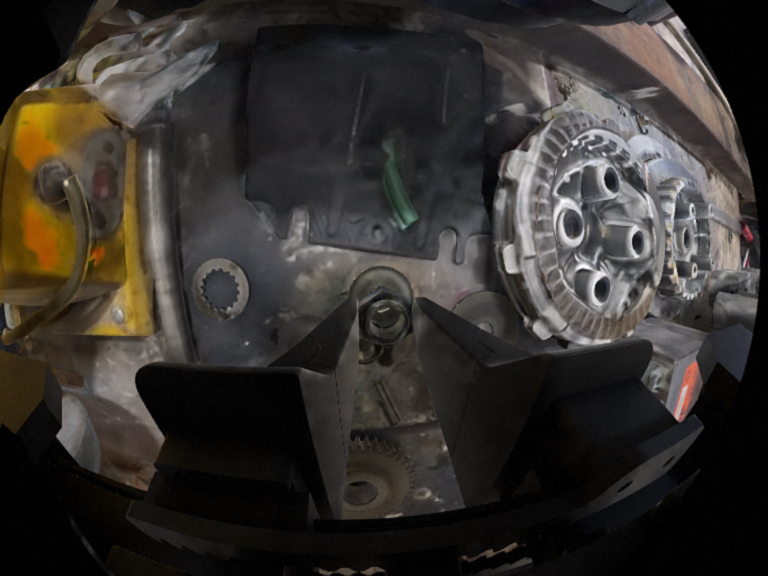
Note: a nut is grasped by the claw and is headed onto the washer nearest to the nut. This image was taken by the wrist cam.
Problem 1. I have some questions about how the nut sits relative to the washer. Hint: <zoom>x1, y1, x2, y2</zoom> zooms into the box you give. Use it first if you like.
<zoom>310, 230, 460, 380</zoom>
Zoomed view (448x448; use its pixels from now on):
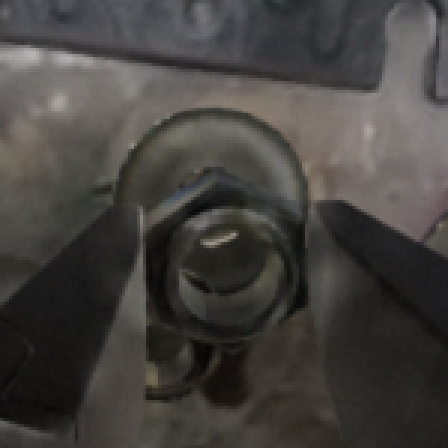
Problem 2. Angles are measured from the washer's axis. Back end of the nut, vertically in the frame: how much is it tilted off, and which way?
7°, down
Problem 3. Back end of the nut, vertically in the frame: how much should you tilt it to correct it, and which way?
7°, up
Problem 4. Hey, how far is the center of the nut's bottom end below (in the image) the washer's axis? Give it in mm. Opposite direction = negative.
3
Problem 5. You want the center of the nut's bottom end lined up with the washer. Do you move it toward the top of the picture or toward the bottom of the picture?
Up
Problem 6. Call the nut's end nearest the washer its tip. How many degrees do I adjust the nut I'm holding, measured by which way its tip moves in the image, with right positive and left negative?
-5°
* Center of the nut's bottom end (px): (222, 252)
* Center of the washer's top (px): (213, 207)
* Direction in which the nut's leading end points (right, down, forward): [-0.08, -0.26, 0.96]
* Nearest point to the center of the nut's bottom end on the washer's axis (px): (232, 228)
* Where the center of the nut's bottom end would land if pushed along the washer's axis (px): (203, 228)
